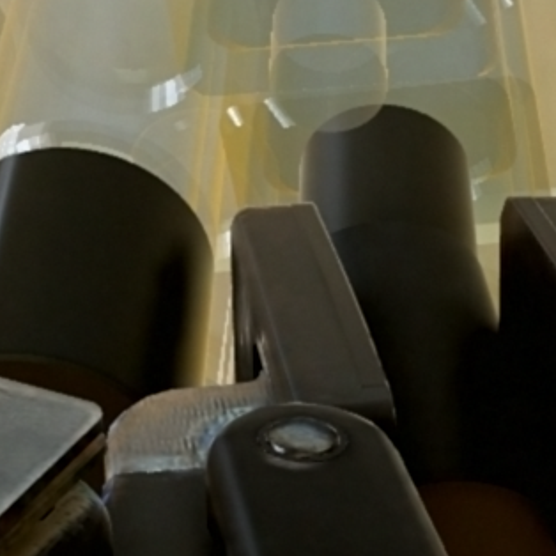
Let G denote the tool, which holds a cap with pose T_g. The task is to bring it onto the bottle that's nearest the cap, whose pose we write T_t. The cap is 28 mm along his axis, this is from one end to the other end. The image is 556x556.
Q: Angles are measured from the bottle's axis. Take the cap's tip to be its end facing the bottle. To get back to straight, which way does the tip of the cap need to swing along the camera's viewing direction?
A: Away from the camera
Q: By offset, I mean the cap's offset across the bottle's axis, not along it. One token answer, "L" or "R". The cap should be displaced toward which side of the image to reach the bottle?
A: L
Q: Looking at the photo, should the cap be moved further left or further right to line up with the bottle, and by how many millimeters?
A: Further left, 5.0 mm
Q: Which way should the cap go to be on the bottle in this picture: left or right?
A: left
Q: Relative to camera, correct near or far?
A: Near
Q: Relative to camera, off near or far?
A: Far
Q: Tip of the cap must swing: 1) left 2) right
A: 2
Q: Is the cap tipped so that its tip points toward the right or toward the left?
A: Its tip points toward the left.
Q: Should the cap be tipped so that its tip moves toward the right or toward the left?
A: Its tip should move toward the right.
